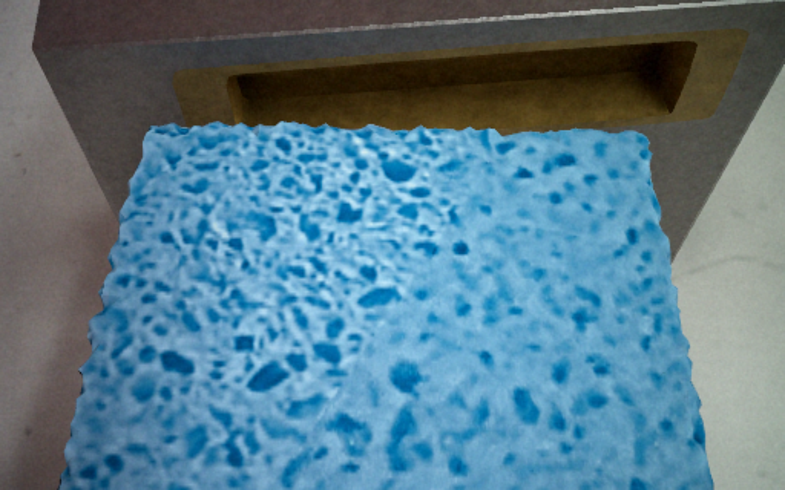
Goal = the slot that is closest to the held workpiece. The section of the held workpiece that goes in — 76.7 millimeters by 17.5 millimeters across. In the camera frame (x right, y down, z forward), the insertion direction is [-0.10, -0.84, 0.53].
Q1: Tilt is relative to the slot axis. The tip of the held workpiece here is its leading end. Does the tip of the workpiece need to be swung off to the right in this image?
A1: No.
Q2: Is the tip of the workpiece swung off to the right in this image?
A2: Yes.
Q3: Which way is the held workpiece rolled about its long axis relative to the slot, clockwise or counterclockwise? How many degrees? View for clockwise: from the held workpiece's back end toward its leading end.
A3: 0 deg
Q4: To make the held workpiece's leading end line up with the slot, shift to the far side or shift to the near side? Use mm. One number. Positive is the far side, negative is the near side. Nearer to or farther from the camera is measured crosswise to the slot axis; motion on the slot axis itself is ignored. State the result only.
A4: +4
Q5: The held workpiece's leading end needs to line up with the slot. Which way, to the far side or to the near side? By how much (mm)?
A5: Far side, 4 mm
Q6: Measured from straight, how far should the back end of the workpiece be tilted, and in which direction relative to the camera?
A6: 3°, away from the camera
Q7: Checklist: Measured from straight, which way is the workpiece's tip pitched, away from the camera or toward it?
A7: The tip is pitched 3° away from the camera.
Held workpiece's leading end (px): (397, 153)
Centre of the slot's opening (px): (463, 96)
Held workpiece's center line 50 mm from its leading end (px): (392, 460)
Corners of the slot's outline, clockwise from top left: (222, 73), (704, 38), (671, 115), (240, 148)
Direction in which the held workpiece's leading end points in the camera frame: [0.02, -0.83, 0.55]
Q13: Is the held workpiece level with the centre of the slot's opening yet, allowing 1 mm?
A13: No
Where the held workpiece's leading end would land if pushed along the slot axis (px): (389, 92)
